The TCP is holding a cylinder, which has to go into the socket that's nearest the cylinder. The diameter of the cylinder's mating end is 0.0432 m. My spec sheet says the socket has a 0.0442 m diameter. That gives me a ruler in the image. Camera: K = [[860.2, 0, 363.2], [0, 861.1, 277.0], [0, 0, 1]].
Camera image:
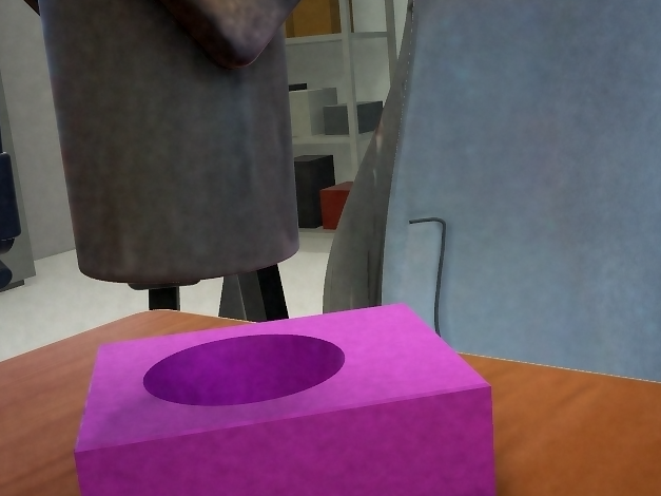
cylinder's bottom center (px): (192, 256)
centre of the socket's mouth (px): (245, 366)
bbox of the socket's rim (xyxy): [143, 334, 344, 405]
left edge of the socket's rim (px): (143, 380)
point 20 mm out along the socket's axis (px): (235, 278)
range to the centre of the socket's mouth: 19.3 cm
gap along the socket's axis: 28.2 mm
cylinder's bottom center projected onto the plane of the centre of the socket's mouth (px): (208, 389)

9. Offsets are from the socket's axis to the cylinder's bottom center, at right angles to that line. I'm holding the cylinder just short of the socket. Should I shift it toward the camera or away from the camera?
I should shift it away from the camera.
